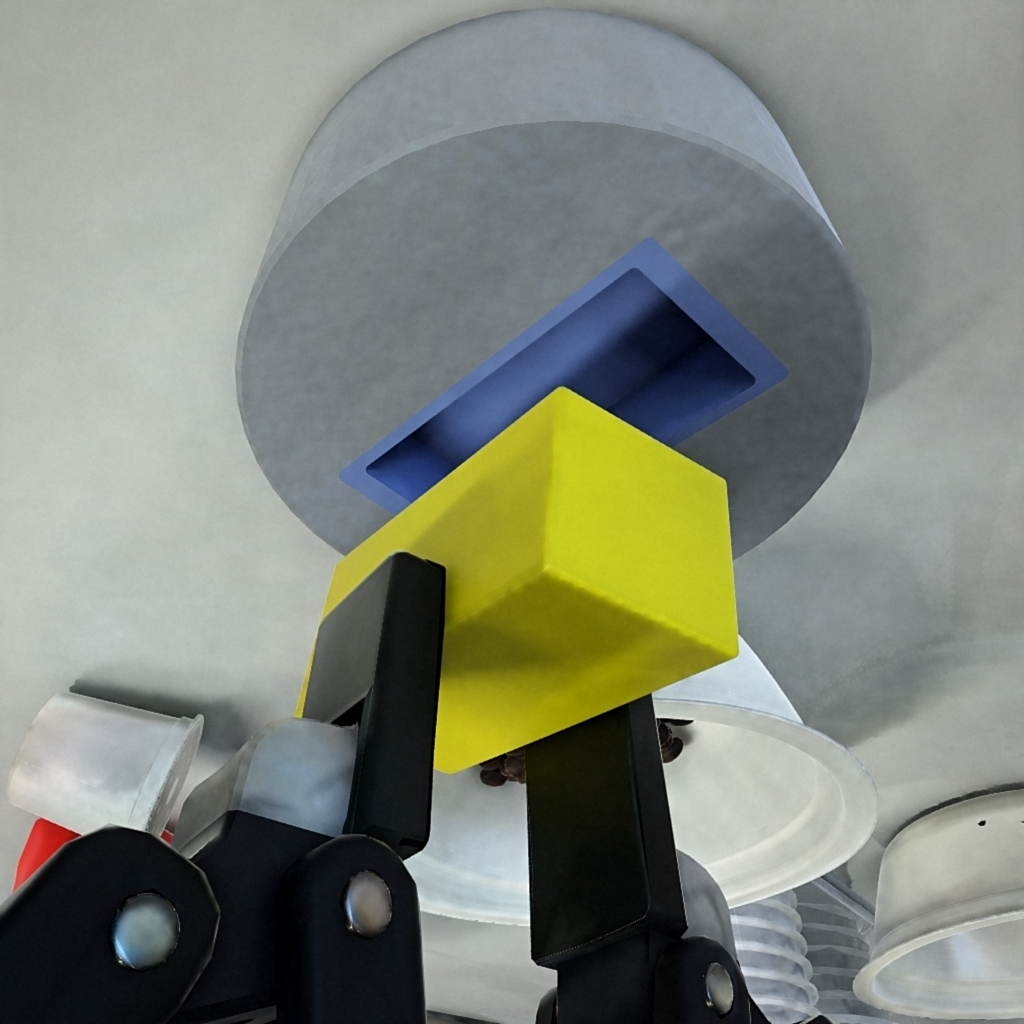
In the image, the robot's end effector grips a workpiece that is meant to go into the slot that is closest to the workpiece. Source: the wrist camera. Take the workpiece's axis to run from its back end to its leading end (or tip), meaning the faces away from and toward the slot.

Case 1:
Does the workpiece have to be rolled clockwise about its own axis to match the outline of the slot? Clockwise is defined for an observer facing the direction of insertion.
Yes

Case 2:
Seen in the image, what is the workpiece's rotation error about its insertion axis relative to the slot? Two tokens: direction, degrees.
anticlockwise 8.8

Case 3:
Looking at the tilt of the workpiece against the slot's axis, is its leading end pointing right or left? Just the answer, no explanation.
Right

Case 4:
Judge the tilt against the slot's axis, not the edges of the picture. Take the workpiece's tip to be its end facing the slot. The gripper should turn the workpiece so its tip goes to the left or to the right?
So the tip goes to the left.

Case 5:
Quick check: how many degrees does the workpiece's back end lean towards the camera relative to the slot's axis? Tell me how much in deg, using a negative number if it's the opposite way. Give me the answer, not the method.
-5.5

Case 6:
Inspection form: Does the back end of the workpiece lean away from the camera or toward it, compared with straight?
The back end leans 5.5° away from the camera.

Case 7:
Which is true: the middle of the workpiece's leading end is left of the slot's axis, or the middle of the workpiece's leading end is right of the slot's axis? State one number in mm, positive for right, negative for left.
-7.2

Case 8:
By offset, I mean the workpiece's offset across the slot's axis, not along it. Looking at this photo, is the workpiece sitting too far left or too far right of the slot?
It's sitting too far left.

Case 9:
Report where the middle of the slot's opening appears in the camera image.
(551, 428)

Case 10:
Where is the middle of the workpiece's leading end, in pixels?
(511, 525)

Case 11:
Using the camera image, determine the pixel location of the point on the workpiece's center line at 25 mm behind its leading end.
(494, 670)

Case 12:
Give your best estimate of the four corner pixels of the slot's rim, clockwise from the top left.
(362, 469), (644, 257), (756, 383), (482, 552)

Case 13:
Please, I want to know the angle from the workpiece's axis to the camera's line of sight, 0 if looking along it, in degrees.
53.6 deg

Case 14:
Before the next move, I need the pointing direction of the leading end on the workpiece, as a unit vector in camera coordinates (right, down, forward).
[0.10, -0.79, 0.61]

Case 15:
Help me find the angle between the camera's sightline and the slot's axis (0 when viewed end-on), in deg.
41.3 deg

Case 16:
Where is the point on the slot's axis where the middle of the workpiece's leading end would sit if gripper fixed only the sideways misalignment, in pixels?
(557, 523)

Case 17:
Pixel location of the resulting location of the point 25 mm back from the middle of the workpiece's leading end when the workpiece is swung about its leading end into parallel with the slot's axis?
(513, 661)

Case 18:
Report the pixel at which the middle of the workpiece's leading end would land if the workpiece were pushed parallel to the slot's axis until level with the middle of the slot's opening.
(510, 430)
